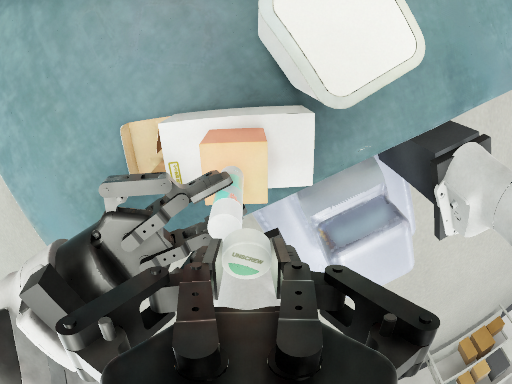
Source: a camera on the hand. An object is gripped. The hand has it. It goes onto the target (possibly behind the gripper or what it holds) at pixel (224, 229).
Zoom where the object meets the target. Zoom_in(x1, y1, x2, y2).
zoom_in(200, 180, 320, 300)
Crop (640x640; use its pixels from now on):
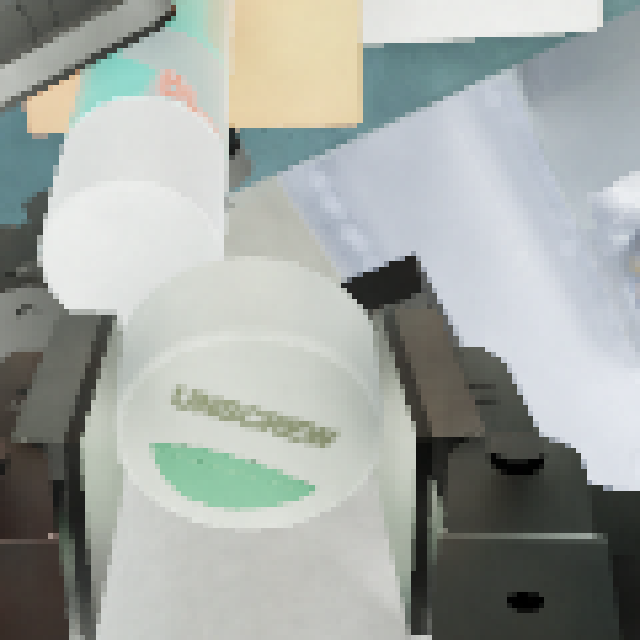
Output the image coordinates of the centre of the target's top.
[130, 263]
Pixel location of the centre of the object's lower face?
[248, 362]
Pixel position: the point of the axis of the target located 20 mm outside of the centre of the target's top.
[117, 357]
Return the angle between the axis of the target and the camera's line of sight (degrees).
35 deg
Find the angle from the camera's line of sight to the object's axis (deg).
39 deg
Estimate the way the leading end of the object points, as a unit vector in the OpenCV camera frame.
[-0.04, -0.45, 0.89]
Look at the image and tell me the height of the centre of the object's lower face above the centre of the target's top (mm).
18 mm
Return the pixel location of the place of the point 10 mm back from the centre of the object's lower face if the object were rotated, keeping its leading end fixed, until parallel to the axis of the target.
[247, 416]
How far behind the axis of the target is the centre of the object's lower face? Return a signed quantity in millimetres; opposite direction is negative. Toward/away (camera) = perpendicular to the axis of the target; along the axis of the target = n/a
1
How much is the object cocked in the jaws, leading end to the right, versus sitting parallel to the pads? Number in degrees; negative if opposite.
0
